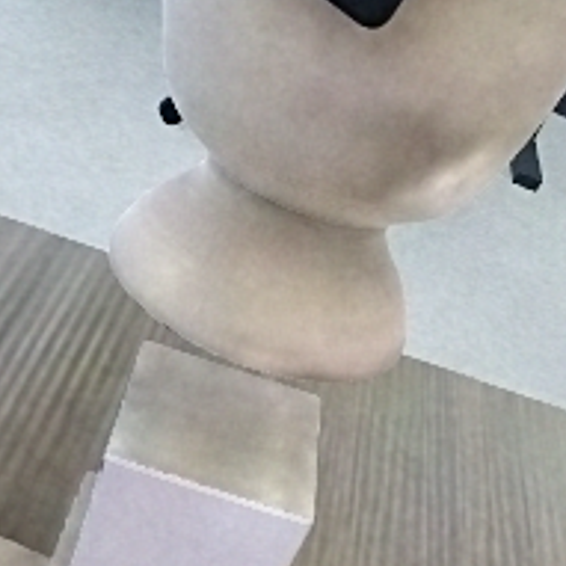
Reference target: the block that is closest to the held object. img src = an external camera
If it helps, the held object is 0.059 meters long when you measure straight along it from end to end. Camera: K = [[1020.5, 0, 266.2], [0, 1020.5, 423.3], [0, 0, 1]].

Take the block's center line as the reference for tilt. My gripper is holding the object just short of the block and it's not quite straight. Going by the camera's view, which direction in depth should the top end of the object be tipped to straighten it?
Toward the camera
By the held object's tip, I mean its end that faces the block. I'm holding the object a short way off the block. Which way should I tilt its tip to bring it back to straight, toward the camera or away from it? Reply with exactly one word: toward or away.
away
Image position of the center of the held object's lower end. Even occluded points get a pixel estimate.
(257, 294)
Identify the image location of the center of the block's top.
(225, 421)
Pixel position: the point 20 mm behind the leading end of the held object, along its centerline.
(311, 155)
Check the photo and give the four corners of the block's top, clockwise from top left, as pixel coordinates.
(145, 333), (325, 395), (317, 520), (105, 452)
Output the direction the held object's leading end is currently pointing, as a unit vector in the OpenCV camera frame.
[-0.34, 0.79, 0.52]
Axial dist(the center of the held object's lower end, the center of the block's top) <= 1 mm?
No
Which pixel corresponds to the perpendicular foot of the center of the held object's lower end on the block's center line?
(273, 305)
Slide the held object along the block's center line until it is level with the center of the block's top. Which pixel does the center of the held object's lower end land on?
(210, 410)
